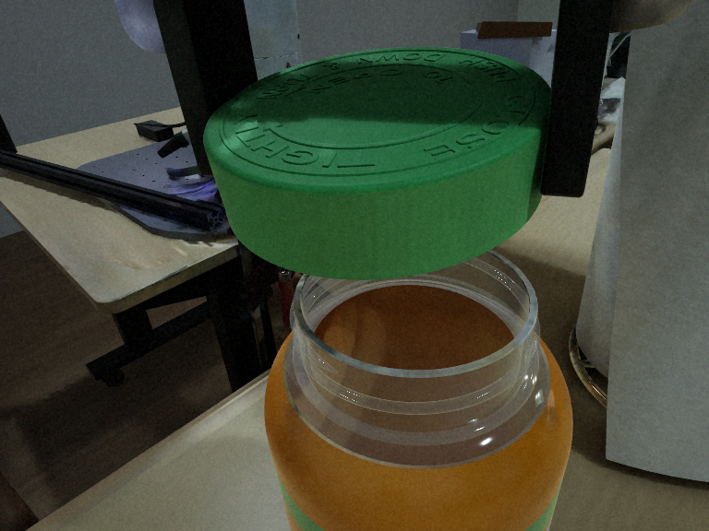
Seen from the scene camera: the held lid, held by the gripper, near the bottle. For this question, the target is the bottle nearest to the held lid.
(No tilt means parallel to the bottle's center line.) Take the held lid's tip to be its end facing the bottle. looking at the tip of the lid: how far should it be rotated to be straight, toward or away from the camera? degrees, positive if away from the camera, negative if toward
-8°

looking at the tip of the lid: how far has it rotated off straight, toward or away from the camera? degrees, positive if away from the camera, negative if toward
+8°

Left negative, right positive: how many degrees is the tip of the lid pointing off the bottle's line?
3°

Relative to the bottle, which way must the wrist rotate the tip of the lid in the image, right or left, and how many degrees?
Left, 3 degrees

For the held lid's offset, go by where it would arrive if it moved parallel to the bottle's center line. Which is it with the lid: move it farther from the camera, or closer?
Move it closer to the camera, 2.0 mm.

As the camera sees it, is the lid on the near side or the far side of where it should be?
the far side

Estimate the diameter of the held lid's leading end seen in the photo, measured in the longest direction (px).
318 px

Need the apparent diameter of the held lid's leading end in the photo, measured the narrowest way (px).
163 px

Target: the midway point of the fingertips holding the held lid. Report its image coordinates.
(379, 198)

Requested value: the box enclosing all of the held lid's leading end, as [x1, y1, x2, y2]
[227, 113, 543, 279]

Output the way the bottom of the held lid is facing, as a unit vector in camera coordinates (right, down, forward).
[0.12, 0.76, 0.64]

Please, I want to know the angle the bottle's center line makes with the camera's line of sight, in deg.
54°

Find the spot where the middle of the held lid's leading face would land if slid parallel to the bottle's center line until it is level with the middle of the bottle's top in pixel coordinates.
(383, 284)

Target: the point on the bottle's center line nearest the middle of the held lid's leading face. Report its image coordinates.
(412, 179)
